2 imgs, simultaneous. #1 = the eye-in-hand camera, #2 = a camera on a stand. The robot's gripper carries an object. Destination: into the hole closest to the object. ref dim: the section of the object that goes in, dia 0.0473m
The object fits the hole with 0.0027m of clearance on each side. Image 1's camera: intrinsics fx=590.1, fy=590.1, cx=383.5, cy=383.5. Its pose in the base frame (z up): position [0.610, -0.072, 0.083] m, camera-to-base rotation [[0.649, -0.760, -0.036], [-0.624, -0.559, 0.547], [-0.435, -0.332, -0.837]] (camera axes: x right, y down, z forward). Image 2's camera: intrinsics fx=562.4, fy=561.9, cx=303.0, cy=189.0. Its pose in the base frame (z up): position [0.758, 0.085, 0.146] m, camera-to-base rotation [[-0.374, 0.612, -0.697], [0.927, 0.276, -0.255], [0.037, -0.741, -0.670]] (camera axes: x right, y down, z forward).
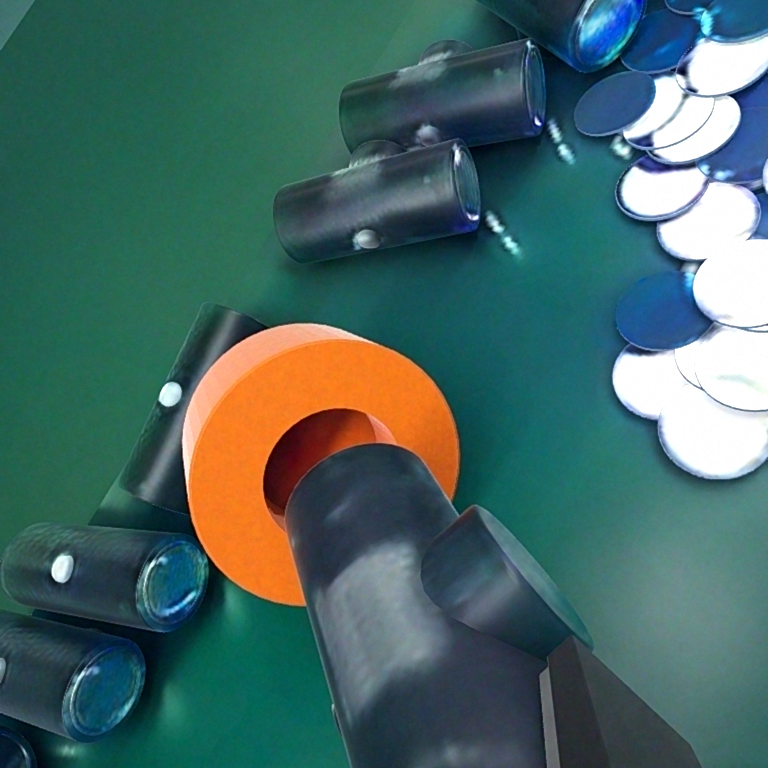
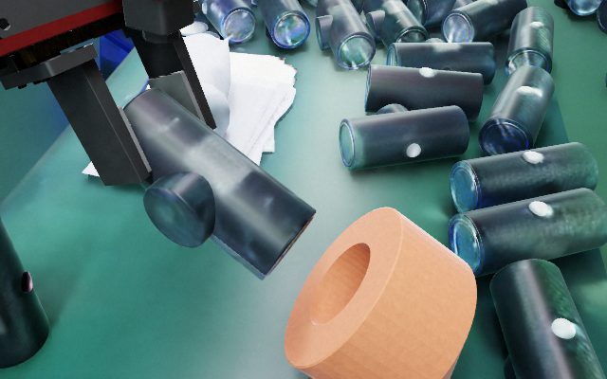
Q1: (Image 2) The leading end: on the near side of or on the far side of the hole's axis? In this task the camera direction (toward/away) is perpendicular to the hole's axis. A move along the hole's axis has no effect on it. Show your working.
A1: Image 2: leading end at (291, 246), hole at (339, 282)
Image 1: leading end at (360, 504), hole at (335, 478)
Let g be the gap along the axis, d the offset away from image 2's camera, and s the offset downward in image 2
s ≈ -1.3 mm
In image 2 it looks 31.6 mm out along the axis: 0.93 g + 0.37 d = 31.6
In image 1 it looks 11.0 mm out along the axis: 0.44 g + 0.82 d + 0.36 s = 11.0
Solving: g = 36.1 mm, d = -5.4 mm
Answer: near side

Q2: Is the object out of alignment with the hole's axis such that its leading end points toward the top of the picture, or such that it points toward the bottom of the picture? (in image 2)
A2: down

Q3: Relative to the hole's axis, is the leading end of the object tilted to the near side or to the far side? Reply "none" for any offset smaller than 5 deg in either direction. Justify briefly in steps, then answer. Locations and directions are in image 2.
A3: If it were straight, the object would be seen about 74° from end-on
It's seen about 91° from end-on
Its rear end leans 91 - 74 = 17° to the far side, so its leading end points to the near side
Answer: near side
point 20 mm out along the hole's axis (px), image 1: (351, 498)
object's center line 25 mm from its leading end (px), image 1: (386, 563)
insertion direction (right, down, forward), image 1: [-0.35, -0.20, 0.92]
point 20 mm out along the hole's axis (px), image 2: (310, 263)
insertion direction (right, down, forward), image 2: [0.79, 0.57, 0.23]
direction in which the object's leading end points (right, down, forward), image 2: [0.79, 0.61, -0.06]
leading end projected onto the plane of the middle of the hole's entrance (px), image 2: (343, 282)
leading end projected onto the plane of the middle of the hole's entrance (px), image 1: (329, 465)
